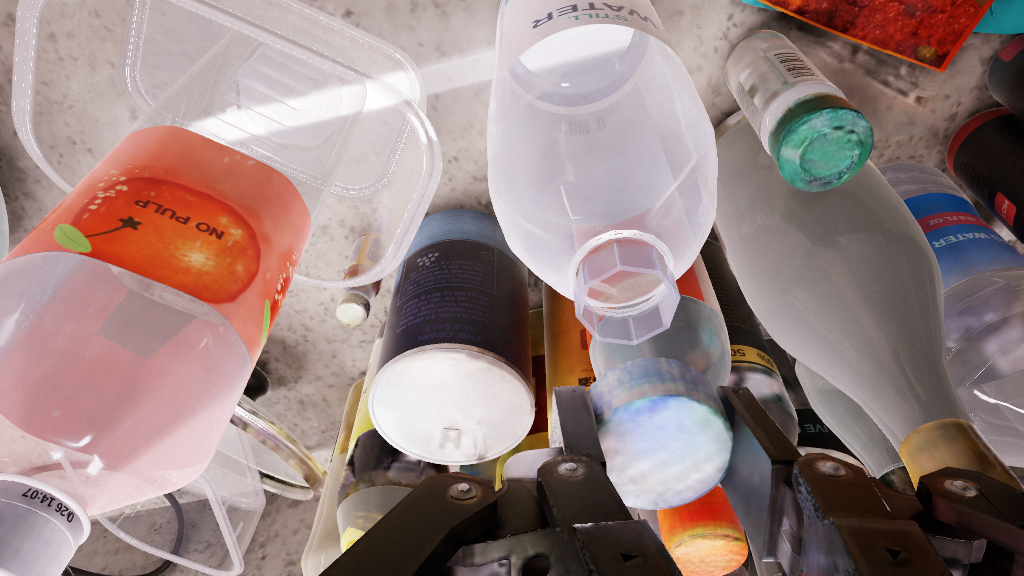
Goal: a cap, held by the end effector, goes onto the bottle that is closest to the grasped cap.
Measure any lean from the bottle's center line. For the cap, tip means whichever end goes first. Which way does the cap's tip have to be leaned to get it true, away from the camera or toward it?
Toward
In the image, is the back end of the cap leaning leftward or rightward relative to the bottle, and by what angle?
Rightward, 3°
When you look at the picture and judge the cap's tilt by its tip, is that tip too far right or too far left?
The tip is too far left.
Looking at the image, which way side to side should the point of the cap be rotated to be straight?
Right
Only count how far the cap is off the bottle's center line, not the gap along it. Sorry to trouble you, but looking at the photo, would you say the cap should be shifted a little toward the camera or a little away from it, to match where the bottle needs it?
toward
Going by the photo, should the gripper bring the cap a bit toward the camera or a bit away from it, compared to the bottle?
A bit toward the camera, 6 mm.
